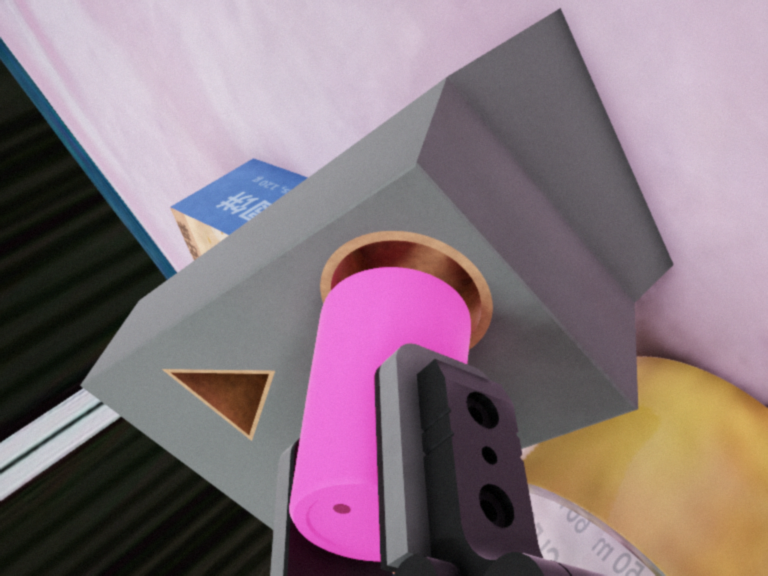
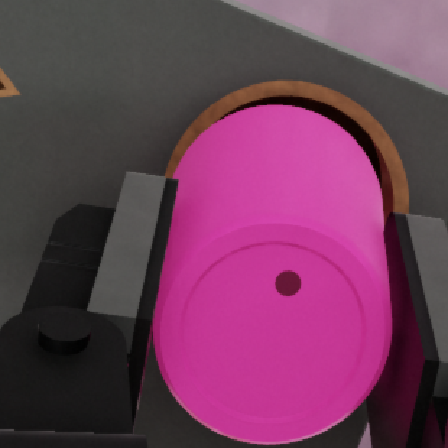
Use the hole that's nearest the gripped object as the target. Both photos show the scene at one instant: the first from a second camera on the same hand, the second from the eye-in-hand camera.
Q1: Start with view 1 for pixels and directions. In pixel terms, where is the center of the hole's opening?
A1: (404, 301)
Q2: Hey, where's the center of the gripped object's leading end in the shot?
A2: (395, 322)
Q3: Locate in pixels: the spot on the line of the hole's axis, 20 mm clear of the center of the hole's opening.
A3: (384, 368)
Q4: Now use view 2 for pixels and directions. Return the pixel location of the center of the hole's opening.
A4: (285, 204)
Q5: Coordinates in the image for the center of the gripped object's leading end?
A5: (275, 208)
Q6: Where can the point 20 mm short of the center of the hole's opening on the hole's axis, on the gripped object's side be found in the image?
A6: (288, 229)
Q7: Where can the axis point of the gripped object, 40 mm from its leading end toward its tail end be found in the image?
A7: (280, 313)
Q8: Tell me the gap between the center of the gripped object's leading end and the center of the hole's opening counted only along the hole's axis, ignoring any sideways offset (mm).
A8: 5 mm
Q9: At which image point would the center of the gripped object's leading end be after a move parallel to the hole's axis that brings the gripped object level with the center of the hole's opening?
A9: (274, 202)
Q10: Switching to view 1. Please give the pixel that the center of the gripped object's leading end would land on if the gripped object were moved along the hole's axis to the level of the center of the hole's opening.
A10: (400, 306)
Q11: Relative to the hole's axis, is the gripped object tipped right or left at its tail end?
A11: right
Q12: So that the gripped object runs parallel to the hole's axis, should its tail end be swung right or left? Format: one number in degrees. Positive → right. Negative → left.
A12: -8
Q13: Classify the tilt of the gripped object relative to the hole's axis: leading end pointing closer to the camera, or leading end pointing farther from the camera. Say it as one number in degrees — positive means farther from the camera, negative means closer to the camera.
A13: -1
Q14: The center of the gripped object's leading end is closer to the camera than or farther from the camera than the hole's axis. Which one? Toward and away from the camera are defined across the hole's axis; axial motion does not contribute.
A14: farther
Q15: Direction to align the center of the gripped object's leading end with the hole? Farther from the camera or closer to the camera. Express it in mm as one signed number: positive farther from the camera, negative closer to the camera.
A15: -2
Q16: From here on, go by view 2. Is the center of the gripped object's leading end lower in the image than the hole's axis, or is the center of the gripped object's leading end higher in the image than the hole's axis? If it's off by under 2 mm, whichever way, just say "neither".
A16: neither
